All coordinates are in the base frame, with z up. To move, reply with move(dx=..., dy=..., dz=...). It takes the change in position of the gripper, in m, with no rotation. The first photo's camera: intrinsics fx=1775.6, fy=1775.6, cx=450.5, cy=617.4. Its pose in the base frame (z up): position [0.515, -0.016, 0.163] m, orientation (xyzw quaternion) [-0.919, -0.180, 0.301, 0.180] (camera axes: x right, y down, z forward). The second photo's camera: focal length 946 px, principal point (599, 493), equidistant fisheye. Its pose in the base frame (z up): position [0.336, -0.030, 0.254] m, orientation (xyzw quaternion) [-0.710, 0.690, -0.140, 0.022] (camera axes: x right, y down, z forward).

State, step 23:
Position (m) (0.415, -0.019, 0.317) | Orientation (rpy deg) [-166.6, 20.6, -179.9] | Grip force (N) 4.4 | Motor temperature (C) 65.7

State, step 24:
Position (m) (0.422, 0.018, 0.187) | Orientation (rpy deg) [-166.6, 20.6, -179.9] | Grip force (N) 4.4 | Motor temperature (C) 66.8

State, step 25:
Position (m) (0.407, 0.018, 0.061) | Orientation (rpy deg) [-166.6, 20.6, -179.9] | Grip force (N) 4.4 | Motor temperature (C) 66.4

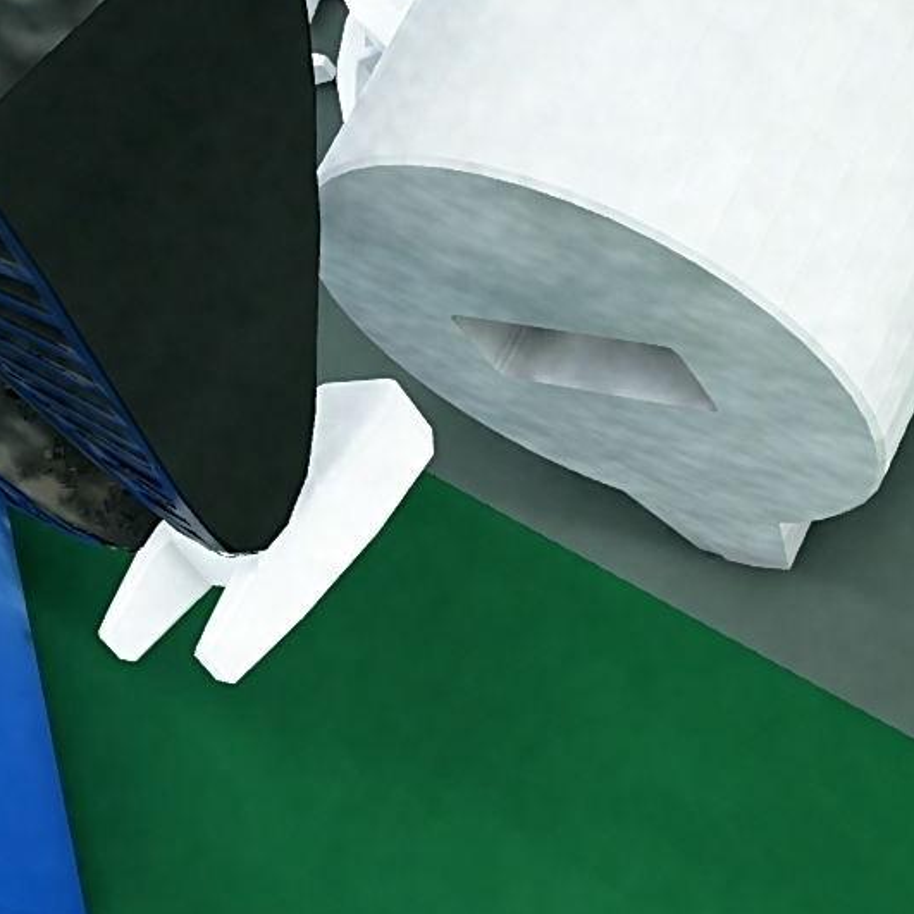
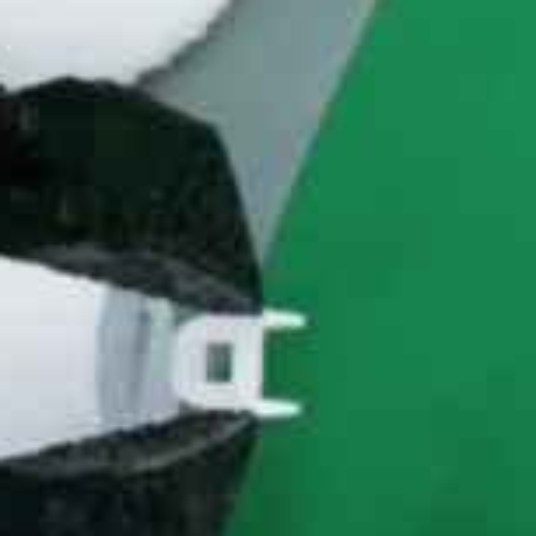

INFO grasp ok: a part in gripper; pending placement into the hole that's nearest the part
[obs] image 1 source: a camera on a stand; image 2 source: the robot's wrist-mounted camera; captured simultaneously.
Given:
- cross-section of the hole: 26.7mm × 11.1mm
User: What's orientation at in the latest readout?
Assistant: [-166.6, 20.6, -179.9]
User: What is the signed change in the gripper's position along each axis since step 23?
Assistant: (-0.008, 0.037, -0.256)
